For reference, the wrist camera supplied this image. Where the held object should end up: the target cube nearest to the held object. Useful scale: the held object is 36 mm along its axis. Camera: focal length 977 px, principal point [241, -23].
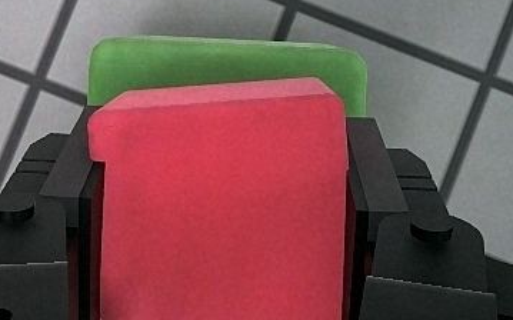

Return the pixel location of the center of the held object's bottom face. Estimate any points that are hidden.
[228, 188]
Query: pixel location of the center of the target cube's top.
[222, 183]
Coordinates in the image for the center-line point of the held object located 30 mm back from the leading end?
[225, 226]
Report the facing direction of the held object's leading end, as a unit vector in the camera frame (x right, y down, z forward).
[0.00, 0.03, 1.00]
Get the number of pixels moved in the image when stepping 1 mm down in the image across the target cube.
5.8
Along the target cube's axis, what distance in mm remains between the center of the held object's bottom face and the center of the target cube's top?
Can't tell exactly when looking along the axis: about 0 to 6 mm. A look from the side would help.
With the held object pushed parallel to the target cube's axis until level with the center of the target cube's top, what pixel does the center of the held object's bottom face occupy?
[228, 185]
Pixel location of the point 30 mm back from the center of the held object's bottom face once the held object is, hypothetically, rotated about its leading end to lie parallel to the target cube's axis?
[225, 223]
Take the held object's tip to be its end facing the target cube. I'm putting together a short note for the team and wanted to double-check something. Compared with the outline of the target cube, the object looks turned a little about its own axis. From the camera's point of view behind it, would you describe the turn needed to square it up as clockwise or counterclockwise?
Clockwise
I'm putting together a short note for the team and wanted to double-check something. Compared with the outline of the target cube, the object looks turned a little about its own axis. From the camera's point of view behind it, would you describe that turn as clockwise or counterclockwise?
Counterclockwise
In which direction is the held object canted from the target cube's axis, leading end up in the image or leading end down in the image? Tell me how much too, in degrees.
up, 1°
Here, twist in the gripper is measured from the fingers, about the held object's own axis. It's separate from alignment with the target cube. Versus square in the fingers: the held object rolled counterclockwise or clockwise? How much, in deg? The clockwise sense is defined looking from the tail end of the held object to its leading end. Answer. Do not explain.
counterclockwise, 7°
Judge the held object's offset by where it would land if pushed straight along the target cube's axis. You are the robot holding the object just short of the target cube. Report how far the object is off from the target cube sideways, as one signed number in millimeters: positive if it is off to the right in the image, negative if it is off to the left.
+1.1 mm
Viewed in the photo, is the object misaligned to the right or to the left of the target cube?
Right
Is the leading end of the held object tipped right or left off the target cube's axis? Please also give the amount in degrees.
0°
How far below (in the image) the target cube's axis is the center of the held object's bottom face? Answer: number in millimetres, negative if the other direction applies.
0.3
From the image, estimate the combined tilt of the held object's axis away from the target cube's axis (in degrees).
1°
